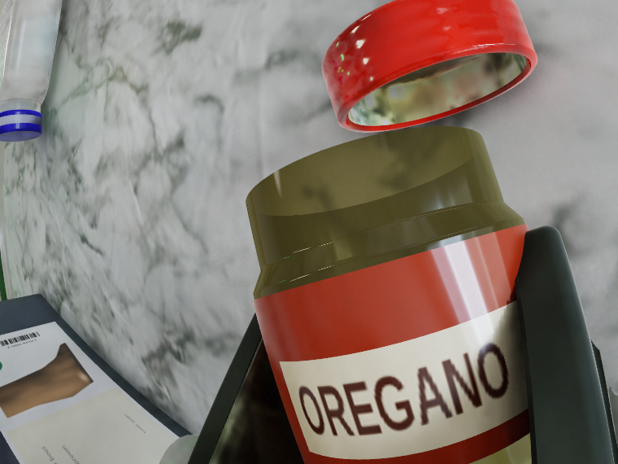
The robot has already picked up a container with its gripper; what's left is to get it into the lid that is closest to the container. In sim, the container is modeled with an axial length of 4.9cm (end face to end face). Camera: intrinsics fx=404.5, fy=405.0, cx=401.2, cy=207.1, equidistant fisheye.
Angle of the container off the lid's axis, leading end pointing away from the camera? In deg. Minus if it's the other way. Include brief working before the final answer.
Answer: Leading end at (366, 178)
30 mm back along its center line: (416, 355)
If it were straight, that would be at (419, 349)
The difference has a component of 7.2 px nearer to the camera
At about 2.01 px/mm, that's 7.2 / 2.01 = 3.6 mm
Its back end leans asin(3.6 / 30) = 7° that way, so its leading end points further from the camera
Answer: 7

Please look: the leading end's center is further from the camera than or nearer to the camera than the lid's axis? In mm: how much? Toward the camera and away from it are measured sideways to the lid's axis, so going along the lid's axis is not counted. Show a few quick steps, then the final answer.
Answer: Leading end at (366, 178), lid at (439, 96)
Gap along the axis ≈ 14.2 mm
Pushed straight in, it lands at (343, 100)
Its miss has a component of 25.2 px nearer to the camera
Scale that way ≈ 1.56 px/mm
Offset = 25.2 / 1.56 = 16.2 mm
Answer: Nearer, 16.2 mm

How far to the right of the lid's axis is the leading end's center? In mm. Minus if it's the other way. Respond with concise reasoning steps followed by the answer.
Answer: Leading end at (366, 178), lid at (439, 96)
Gap along the axis ≈ 14.2 mm
Pushed straight in, it lands at (343, 100)
Its miss has a component of 92.2 px to the left
Scale that way ≈ 5.29 px/mm
Offset = 92.2 / 5.29 = 17.4 mm
Answer: -17.4

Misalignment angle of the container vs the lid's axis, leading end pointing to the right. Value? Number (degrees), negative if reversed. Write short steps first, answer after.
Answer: Leading end at (366, 178)
30 mm back along its center line: (416, 355)
If it were straight, that would be at (419, 349)
The difference has a component of 1.3 px to the left
At about 6.03 px/mm, that's 1.3 / 6.03 = 0.2 mm
Its back end leans asin(0.2 / 30) = 0° that way
Answer: 0

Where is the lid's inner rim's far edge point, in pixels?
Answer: (438, 118)

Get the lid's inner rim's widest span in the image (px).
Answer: 195 px

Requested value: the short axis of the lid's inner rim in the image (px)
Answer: 54 px

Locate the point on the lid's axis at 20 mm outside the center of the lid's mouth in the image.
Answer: (469, 187)

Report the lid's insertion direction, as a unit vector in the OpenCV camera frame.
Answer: [-0.29, -0.96, 0.04]

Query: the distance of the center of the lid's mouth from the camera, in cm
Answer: 8.6 cm
